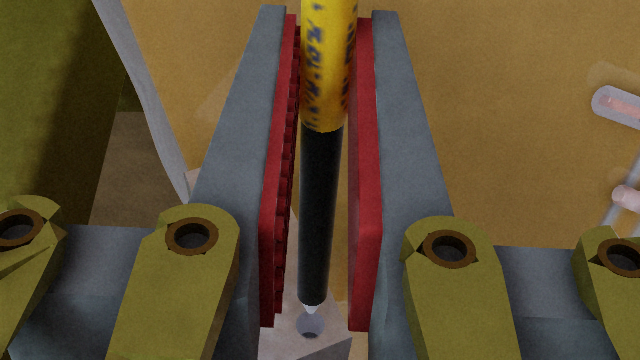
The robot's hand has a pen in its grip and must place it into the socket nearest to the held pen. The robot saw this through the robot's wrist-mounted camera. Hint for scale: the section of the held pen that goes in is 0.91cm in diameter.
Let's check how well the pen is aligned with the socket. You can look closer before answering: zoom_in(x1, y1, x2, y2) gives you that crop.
zoom_in(240, 230, 370, 360)
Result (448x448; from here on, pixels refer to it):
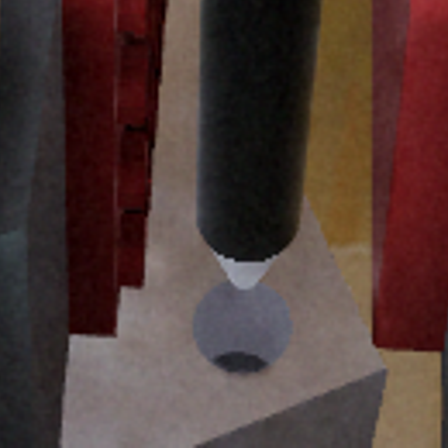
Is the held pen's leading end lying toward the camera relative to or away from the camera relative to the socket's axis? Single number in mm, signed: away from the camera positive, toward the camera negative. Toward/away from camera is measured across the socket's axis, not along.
-3.7
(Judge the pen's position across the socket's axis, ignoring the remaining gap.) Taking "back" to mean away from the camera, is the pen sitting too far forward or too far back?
too far forward
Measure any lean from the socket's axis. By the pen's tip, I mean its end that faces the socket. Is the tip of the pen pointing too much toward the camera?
Yes
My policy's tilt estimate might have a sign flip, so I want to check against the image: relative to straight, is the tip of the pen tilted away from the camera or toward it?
The tip is tilted toward the camera.
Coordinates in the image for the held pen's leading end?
(244, 282)
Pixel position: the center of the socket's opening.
(242, 325)
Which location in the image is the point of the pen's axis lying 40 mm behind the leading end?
(257, 61)
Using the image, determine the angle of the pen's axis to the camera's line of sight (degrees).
25°
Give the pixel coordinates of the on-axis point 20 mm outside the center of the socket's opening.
(247, 246)
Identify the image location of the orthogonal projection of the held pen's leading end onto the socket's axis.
(247, 244)
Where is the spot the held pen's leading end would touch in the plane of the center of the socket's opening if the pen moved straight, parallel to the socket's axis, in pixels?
(238, 361)
